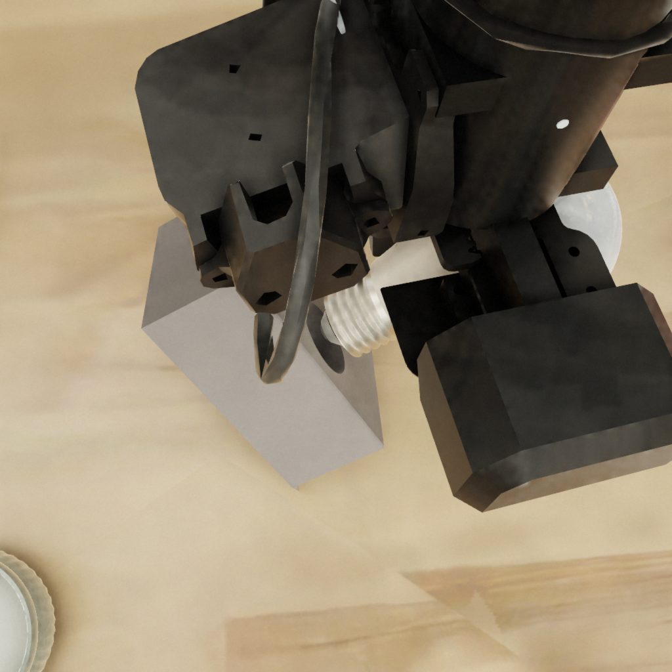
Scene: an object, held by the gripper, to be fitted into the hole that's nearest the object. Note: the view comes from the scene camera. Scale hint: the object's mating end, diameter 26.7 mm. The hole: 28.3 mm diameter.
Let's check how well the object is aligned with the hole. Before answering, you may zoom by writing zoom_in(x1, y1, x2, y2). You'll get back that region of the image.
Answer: zoom_in(280, 220, 520, 460)
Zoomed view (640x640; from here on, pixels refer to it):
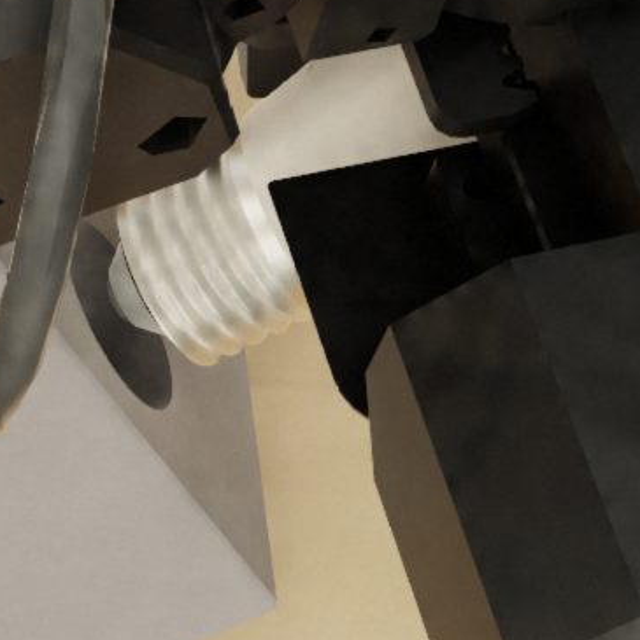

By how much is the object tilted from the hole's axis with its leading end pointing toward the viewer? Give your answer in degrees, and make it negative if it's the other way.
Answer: -1

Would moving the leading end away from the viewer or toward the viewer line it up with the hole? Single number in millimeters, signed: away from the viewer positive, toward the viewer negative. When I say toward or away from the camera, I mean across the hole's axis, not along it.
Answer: -1.2
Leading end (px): (117, 301)
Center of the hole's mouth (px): (119, 314)
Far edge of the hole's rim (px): (146, 300)

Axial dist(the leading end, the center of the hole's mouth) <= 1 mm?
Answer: Yes
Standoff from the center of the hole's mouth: 0.2 mm
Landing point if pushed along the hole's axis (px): (116, 301)
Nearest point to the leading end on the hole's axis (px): (120, 313)
